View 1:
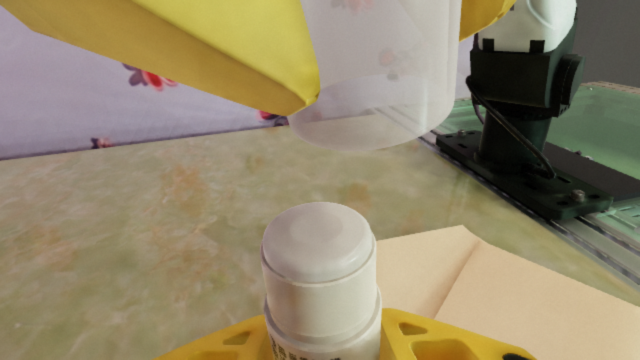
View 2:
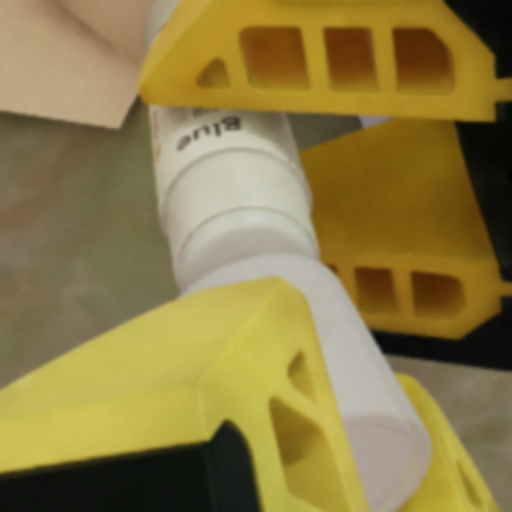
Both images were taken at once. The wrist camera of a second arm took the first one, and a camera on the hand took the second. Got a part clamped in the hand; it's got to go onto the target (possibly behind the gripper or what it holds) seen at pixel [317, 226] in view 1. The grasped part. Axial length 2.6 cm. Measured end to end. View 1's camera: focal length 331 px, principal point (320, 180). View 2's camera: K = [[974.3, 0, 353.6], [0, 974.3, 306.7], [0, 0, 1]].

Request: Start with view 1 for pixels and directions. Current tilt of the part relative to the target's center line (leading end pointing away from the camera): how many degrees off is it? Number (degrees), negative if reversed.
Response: +11

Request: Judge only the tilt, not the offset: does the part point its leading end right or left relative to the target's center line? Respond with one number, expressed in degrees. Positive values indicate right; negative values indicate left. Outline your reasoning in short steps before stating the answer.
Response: Leading end at (367, 105)
10 mm back along its center line: (360, 41)
If it were straight, that would be at (369, 37)
The difference has a component of 9.9 px left
At about 7.11 px/mm, that's 9.9 / 7.11 = 1.4 mm
Its rear end leans asin(1.4 / 10) = 8° that way, so its leading end points right
Answer: +8

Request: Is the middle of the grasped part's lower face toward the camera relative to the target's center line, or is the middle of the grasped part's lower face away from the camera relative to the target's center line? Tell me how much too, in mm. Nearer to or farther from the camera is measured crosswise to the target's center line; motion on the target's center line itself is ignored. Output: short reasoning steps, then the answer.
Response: View 1: leading end at (367, 105), target at (317, 226)
View 2: leading end at (252, 329), target at (249, 279)
Let g be the gap along the axis, d the offset away from view 1's camera, and s the offset to the right in view 1
s ≈ 9.1 mm
In view 1 it looks 18.2 mm out along the axis: 0.81 g + 0.58 d - 0.05 s = 18.2
In view 2 it looks -0.9 mm across the axis (right is positive): -1.0 d + 0.01 s = -0.9
Solving: g = 22.3 mm, d = 1.0 mm
Answer: 1.0 mm away

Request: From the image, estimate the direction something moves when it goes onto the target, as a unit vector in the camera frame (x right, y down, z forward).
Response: [0.05, 0.88, 0.47]

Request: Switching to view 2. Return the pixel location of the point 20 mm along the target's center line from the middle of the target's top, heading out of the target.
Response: (266, 367)

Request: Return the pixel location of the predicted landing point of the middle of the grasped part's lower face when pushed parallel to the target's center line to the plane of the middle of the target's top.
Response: (234, 231)

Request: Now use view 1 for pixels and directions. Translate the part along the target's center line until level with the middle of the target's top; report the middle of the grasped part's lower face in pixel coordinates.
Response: (365, 222)

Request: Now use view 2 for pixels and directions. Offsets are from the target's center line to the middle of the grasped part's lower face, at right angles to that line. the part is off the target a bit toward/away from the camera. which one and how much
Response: toward, 9.1 mm

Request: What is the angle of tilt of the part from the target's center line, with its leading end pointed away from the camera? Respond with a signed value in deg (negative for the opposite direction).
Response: -8

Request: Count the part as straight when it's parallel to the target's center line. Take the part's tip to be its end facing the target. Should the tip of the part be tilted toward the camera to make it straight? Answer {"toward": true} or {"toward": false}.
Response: {"toward": false}

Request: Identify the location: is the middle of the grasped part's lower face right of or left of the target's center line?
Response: Left
